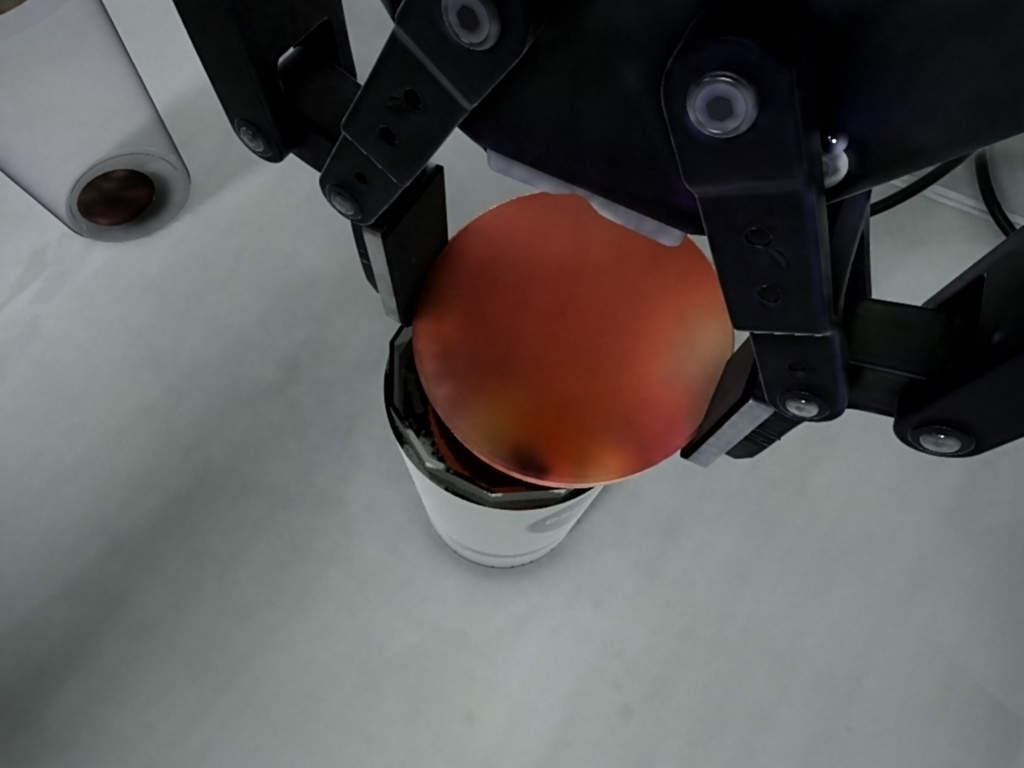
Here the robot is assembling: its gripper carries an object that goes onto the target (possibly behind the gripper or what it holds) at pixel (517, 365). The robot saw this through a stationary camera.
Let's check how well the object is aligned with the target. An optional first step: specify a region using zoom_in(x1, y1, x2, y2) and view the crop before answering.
zoom_in(270, 140, 860, 730)
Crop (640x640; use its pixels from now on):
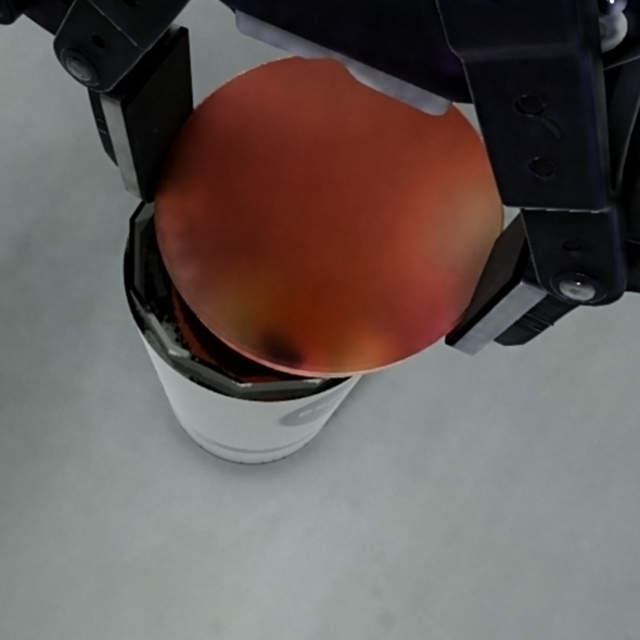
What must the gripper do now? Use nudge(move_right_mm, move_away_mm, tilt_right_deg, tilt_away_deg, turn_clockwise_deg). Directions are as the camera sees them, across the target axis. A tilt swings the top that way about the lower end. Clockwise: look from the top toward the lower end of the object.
nudge(-11.6, -6.5, 3, 6, 0)
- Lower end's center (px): [324, 215]
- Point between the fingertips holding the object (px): [308, 256]
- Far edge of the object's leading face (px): [349, 80]
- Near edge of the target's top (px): [237, 381]
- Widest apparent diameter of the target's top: 282 px
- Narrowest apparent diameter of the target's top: 251 px
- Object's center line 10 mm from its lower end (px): [327, 197]
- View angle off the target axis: 27 deg
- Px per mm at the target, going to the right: 4.1
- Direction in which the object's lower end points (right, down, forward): [0.02, 0.32, 0.95]
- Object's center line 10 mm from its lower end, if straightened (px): [330, 193]
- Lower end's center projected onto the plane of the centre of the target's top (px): [319, 231]
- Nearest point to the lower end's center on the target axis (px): [270, 229]
